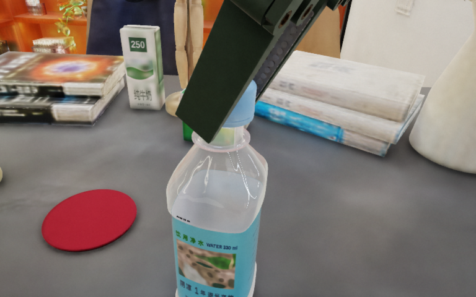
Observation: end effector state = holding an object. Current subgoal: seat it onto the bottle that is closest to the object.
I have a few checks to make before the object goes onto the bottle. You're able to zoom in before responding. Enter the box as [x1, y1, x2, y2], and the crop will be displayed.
[160, 70, 270, 180]
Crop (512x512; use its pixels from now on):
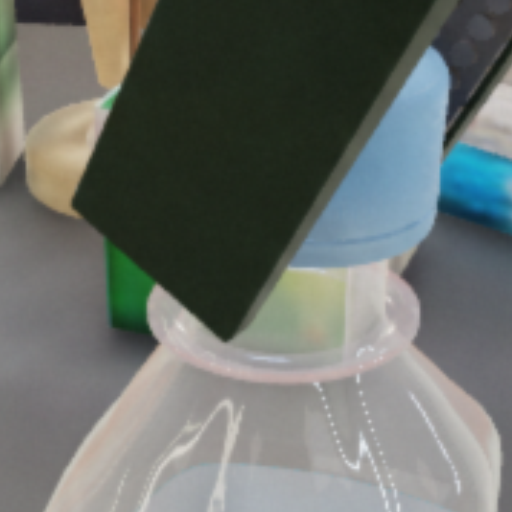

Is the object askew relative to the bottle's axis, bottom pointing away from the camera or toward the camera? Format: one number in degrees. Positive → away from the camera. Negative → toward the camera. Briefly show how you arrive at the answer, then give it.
Bottom at [302, 205]
10 mm back along its center line: [308, 127]
If it were straight, that would be at [304, 125]
The difference has a component of 0.8 px toward the camera
At about 3.33 px/mm, that's 0.8 / 3.33 = 0.2 mm
Its tail end leans asin(0.2 / 10) = 1° that way, so its bottom points away from the camera
=> 1

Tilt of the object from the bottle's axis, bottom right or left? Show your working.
Bottom at [302, 205]
10 mm back along its center line: [308, 127]
If it were straight, that would be at [304, 125]
The difference has a component of 3.6 px right
At about 8.74 px/mm, that's 3.6 / 8.74 = 0.4 mm
Its tail end leans asin(0.4 / 10) = 2° that way, so its bottom points left
=> Left

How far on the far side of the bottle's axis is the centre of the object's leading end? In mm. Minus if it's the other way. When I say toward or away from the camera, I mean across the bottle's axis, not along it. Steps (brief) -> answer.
Bottom at [302, 205], bottle at [284, 302]
Gap along the axis ≈ 13.9 mm
Pushed straight on, it lands at [299, 308]
Its miss has a component of 5.4 px toward the camera
Scale that way ≈ 3.93 px/mm
Offset = 5.4 / 3.93 = 1.4 mm
=> -1.4

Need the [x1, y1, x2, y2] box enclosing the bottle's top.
[146, 241, 420, 374]

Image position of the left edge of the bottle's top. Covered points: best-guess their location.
[147, 298]

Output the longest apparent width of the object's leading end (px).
267

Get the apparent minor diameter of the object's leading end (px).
120

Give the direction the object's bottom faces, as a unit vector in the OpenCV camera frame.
[-0.09, 0.84, 0.54]

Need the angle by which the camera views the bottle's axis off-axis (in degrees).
61

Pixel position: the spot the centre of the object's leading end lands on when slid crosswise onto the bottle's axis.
[286, 200]
